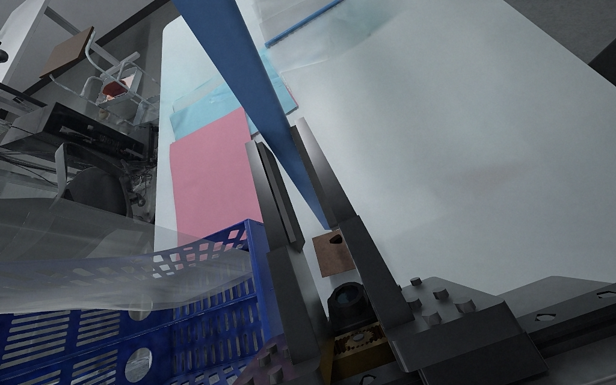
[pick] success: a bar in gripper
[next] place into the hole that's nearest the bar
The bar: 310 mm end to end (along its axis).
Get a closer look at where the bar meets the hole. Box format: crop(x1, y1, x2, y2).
crop(290, 190, 390, 290)
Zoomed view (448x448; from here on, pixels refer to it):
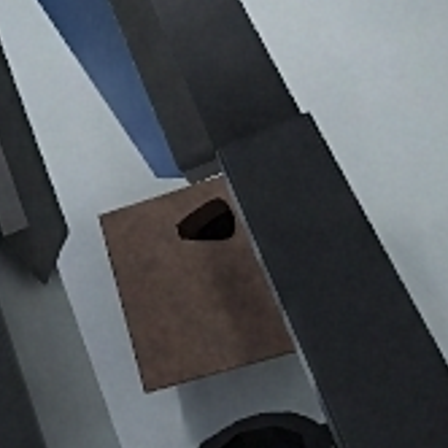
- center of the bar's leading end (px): [176, 167]
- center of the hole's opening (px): [205, 223]
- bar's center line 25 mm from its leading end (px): [164, 144]
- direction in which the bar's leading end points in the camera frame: [0.22, 0.39, 0.89]

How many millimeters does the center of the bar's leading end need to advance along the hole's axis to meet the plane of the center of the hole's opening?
Can't tell exactly when looking along the axis: roughly 11 to 40 mm. A look from the side would settle it.
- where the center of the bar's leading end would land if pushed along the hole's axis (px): [197, 181]
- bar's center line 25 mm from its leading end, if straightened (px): [155, 152]
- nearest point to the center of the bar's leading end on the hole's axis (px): [185, 213]

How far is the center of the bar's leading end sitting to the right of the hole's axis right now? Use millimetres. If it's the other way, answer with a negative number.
-2

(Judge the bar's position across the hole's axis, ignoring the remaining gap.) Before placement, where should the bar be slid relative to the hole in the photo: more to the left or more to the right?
It should be slid more to the right.

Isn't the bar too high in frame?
Yes

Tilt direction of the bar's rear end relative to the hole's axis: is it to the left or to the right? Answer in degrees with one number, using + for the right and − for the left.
5.1

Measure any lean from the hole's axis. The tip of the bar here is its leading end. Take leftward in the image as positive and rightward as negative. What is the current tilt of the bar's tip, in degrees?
5.1°

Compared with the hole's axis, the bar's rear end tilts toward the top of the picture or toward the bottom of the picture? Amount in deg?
up, 4.4°

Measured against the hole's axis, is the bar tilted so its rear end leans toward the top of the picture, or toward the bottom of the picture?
up
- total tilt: 6.8°
